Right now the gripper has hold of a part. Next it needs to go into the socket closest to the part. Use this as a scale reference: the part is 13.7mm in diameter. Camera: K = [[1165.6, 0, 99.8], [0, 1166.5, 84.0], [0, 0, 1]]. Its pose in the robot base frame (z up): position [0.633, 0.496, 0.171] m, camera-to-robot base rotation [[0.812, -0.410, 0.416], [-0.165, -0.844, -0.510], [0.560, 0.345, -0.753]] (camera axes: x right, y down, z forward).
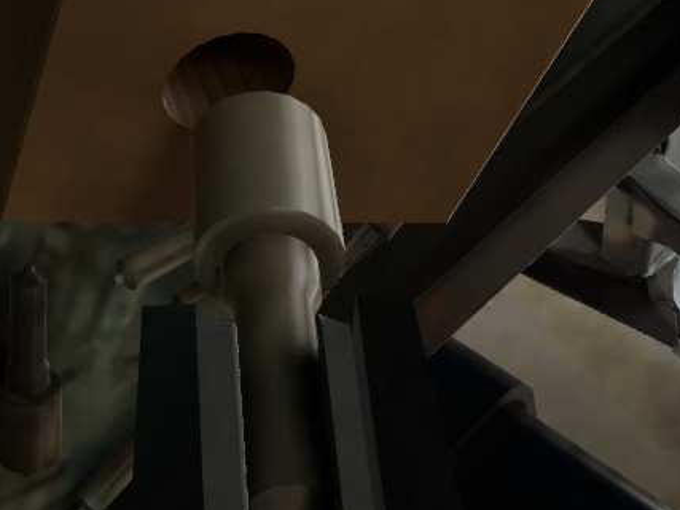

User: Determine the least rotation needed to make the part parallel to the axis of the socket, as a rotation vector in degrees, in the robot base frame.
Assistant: [6, 12, 6]

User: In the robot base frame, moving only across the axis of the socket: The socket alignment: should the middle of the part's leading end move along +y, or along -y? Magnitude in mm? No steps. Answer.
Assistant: 0 mm

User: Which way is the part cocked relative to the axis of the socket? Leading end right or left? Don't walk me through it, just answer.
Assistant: Right

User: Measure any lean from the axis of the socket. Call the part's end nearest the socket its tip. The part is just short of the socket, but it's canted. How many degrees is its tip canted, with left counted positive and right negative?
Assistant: -11°

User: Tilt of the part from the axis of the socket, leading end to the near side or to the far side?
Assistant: Far side

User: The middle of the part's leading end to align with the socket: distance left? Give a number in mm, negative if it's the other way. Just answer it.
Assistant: 0

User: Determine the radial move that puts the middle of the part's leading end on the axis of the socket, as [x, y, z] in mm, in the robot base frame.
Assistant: [-0.5, 0.1, -0.2]
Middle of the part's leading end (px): [257, 141]
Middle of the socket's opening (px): [229, 84]
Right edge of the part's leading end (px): [323, 124]
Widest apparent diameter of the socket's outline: 136 px
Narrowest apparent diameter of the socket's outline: 91 px
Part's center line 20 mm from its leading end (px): [271, 288]
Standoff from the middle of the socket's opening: 9 mm
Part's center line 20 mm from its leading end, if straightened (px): [321, 301]
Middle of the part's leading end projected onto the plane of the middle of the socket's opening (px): [233, 84]
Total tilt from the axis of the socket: 15 degrees
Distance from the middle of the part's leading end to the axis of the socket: 1 mm
